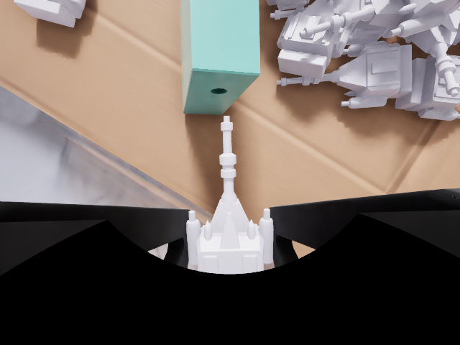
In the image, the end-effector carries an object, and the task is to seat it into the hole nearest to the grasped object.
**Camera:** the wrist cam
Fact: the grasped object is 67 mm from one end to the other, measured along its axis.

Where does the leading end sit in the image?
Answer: (226, 115)
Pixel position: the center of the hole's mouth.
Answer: (218, 91)
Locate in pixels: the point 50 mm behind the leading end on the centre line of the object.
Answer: (230, 241)
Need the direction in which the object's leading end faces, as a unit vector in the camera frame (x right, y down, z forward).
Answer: [-0.03, -0.98, -0.22]
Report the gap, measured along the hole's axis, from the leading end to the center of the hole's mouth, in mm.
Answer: 11.8 mm
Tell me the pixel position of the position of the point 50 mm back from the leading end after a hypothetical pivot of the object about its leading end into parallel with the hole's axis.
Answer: (230, 252)
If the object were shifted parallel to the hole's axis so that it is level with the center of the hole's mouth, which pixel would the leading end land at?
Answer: (225, 82)
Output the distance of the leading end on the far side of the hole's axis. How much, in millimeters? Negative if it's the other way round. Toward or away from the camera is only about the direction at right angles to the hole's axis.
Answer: -9.1
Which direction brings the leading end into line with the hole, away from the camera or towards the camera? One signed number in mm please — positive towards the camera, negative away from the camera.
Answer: -9.1
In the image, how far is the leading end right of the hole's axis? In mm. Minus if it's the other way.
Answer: 2.6
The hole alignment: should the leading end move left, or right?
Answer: Left
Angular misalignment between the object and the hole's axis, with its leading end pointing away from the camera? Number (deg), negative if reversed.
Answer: -11
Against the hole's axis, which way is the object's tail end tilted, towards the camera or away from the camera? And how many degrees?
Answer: Away, 11°
